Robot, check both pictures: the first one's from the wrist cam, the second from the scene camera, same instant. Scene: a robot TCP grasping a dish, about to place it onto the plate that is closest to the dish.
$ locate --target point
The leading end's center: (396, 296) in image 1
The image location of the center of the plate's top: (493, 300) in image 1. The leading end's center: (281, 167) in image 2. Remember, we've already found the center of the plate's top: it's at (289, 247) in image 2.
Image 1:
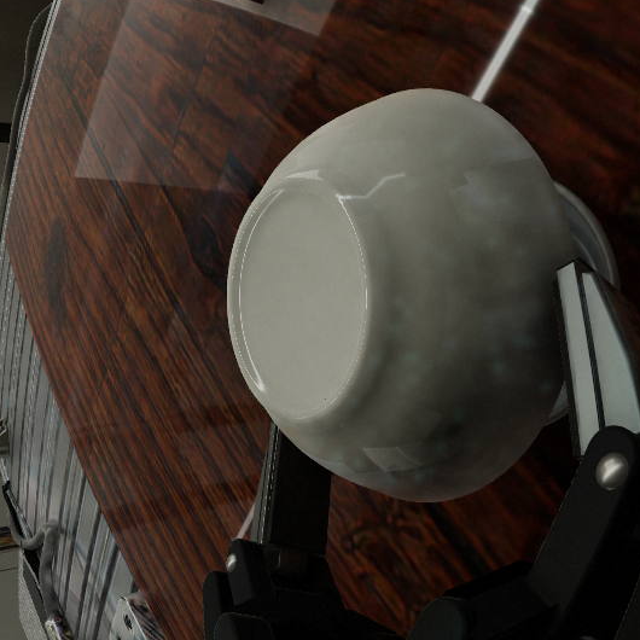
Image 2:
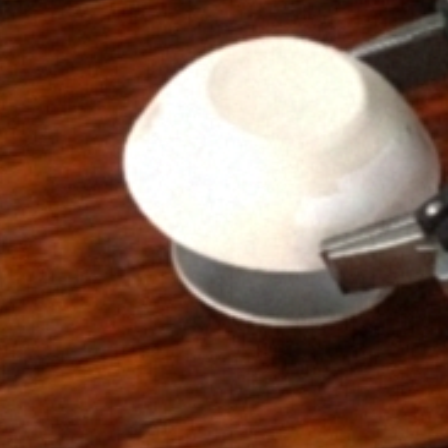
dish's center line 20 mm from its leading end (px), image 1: (332, 297)
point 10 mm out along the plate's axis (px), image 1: (473, 300)
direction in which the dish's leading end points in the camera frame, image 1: [0.72, -0.06, 0.69]
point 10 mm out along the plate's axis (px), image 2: (290, 223)
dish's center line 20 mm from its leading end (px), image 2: (283, 119)
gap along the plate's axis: 35.9 mm
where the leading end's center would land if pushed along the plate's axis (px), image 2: (279, 255)
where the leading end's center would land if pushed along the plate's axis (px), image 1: (478, 297)

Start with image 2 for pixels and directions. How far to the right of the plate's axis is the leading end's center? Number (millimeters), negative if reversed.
-3.4

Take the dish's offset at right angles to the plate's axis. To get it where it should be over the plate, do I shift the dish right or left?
right

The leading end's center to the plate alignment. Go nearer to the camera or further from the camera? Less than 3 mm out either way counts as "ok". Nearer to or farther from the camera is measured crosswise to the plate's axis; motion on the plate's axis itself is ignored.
further

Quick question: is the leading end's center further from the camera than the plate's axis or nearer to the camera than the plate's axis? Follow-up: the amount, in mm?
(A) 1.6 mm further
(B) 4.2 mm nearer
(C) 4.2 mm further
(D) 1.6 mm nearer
B

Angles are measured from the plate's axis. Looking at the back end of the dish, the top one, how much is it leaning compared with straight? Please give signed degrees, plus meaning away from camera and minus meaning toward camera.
-3°

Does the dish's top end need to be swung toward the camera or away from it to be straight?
The top end needs to be swung away from the camera.
